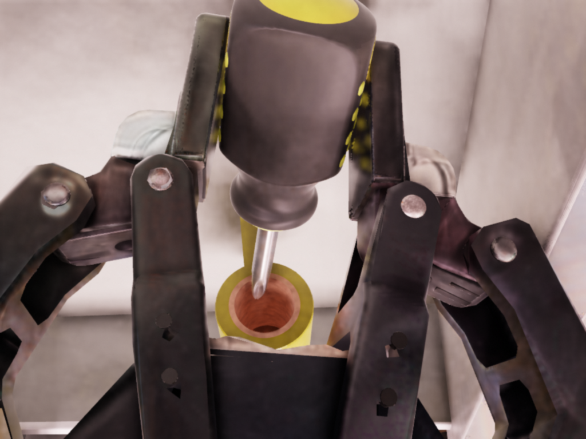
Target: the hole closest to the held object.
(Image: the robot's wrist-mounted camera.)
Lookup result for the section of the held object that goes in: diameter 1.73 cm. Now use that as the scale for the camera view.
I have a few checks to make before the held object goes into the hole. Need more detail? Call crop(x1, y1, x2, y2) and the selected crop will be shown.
crop(140, 140, 380, 380)
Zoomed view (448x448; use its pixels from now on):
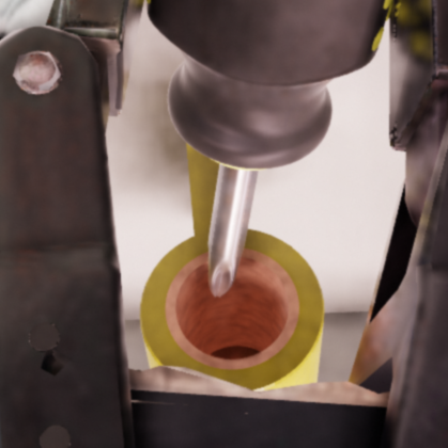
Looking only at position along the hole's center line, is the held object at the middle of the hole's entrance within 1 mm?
yes
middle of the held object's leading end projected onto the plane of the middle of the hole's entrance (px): [217, 295]
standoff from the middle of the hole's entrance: 0 mm
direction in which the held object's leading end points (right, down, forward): [-0.15, 0.72, 0.67]
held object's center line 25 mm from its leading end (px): [234, 195]
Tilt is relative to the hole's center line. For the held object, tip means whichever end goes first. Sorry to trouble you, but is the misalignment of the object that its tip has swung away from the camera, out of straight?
No
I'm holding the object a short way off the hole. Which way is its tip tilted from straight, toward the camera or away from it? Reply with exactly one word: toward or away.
toward
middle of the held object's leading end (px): [217, 294]
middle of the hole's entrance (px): [232, 306]
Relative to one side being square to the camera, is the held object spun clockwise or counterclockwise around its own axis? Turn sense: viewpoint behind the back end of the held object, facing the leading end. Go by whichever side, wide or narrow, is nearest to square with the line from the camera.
counterclockwise
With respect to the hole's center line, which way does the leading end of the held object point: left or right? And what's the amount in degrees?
9 deg left
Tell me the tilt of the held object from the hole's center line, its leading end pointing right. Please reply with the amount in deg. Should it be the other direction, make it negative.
-9
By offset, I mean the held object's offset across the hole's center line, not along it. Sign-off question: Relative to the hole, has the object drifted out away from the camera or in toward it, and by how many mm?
Out away from the camera, 2 mm
